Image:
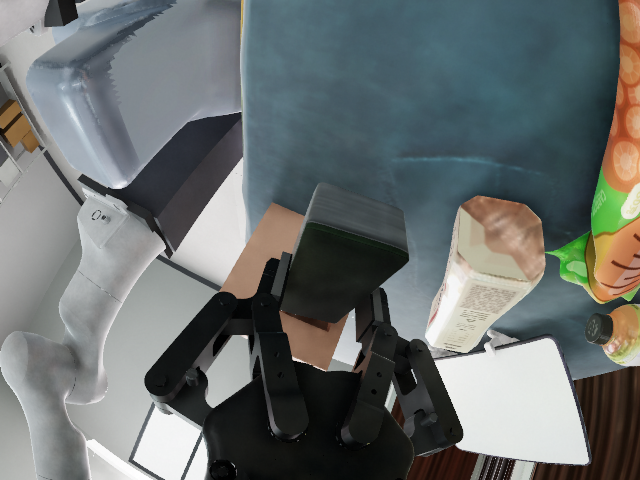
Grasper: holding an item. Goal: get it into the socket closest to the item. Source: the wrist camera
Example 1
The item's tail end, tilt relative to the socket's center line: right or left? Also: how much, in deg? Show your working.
Leading end at [309, 300]
50 mm back along its center line: [326, 274]
If it were straight, that would be at [323, 279]
The difference has a component of 3.6 px right
At about 1.58 px/mm, that's 3.6 / 1.58 = 2.3 mm
Its tail end leans asin(2.3 / 50) = 3° that way, so its leading end points left
=> right, 3°
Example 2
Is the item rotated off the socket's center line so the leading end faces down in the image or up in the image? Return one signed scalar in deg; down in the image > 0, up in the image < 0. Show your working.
Leading end at [309, 300]
50 mm back along its center line: [326, 274]
If it were straight, that would be at [323, 279]
The difference has a component of 6.1 px up in the image
At about 1.52 px/mm, that's 6.1 / 1.52 = 4.0 mm
Its tail end leans asin(4.0 / 50) = 5° that way, so its leading end points down in the image
=> 5
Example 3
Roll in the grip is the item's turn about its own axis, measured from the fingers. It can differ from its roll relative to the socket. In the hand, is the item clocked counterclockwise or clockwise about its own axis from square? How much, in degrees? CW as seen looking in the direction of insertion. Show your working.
Across its leading end, its midline runs from [280, 292] to [337, 308]
Square in the fingers, that would run from [279, 292] to [337, 307]
So it's rolled about 1° clockwise
=> clockwise, 1°
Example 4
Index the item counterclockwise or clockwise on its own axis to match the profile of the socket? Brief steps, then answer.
Across its leading end, its midline runs from [280, 292] to [337, 308]
Matched to the socket, that would run from [281, 287] to [336, 312]
So it's rolled about 10° counterclockwise
=> clockwise
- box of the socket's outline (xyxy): [269, 273, 341, 332]
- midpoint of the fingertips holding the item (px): [325, 280]
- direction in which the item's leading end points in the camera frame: [-0.26, 0.51, 0.82]
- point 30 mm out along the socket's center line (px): [313, 292]
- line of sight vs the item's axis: 23°
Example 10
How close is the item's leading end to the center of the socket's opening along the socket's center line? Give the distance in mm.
Unclear from this far: probably 0 to 23 mm. A closer look would help.
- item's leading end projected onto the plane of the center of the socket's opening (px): [307, 302]
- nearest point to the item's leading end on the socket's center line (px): [308, 300]
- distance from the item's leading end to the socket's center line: 0.7 mm
